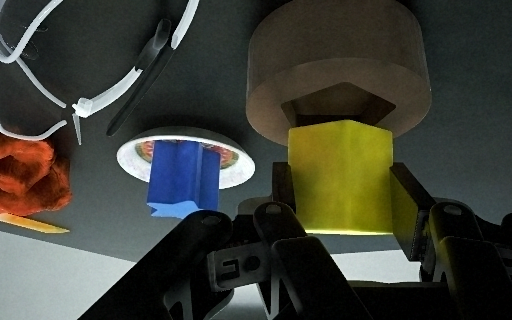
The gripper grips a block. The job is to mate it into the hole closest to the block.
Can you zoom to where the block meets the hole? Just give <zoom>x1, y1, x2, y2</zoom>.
<zoom>170, 10, 450, 290</zoom>
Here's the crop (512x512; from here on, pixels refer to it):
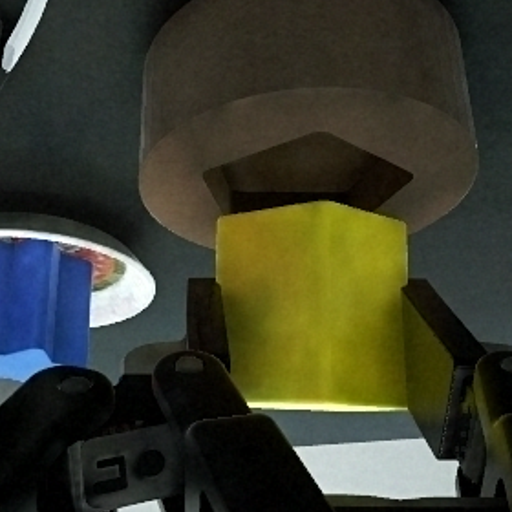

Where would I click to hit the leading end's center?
(306, 227)

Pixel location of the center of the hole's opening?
(302, 191)

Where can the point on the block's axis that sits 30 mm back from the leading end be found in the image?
(306, 362)

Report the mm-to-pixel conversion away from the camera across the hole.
2.2

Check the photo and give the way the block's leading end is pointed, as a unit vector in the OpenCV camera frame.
[0.04, -0.98, 0.20]

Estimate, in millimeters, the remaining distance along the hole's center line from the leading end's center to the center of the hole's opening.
7.8 mm

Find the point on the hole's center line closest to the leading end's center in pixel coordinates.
(304, 222)

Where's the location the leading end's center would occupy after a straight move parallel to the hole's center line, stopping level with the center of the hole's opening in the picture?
(304, 196)

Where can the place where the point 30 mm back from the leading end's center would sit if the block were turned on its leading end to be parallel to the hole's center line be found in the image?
(313, 356)

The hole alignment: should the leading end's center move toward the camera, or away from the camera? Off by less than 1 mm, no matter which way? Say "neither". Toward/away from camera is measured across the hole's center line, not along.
toward

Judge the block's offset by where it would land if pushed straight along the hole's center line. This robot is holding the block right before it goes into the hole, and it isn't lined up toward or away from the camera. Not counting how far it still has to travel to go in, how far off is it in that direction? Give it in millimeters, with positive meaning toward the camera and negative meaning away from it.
-2.4 mm

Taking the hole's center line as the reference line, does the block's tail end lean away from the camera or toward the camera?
away
